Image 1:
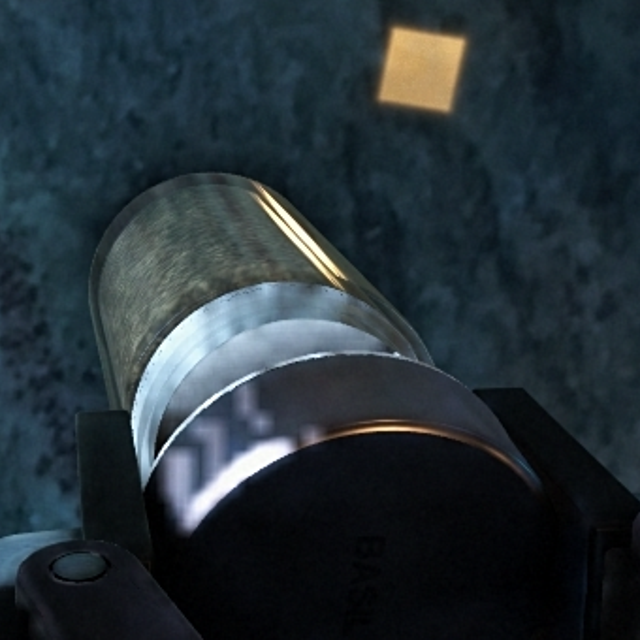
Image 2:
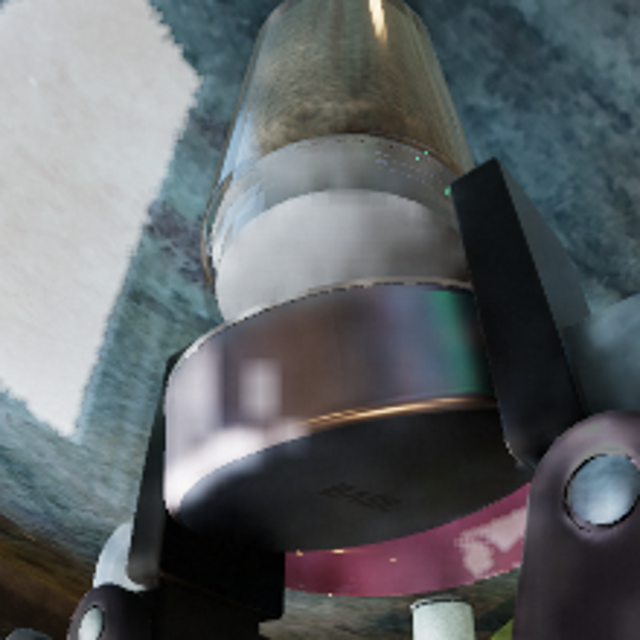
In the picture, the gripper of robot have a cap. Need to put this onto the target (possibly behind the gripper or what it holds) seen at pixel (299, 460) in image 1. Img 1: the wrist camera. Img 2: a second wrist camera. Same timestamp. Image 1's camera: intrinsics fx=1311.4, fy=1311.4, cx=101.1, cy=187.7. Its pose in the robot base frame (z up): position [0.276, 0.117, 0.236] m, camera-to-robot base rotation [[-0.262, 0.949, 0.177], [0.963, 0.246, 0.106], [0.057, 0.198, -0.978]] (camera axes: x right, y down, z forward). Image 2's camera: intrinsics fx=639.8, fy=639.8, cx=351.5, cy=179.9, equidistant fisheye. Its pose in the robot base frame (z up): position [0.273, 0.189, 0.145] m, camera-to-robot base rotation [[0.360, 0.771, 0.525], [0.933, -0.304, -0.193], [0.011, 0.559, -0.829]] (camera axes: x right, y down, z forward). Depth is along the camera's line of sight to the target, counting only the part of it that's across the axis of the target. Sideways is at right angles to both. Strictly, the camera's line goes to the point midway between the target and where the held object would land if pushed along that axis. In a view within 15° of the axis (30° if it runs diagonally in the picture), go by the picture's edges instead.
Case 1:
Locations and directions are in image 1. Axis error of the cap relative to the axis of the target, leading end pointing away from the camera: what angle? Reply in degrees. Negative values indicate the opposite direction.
-13
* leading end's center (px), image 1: x=325, y=514
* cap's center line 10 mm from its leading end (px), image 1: x=349, y=573
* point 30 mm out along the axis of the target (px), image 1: x=358, y=577
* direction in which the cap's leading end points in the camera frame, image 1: [-0.10, -0.41, 0.90]
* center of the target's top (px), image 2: x=348, y=304
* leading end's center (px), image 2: x=352, y=389
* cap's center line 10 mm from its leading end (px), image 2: x=368, y=463
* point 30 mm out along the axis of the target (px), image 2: x=350, y=502
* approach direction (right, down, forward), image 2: [-0.01, -0.56, 0.83]
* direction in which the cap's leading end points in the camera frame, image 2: [-0.18, -0.67, 0.72]
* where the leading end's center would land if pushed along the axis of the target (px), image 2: x=351, y=306
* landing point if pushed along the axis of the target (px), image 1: x=300, y=464

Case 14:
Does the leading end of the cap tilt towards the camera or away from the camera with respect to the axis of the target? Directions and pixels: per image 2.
towards

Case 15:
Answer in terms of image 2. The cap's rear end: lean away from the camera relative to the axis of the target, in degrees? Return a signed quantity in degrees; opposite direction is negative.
9
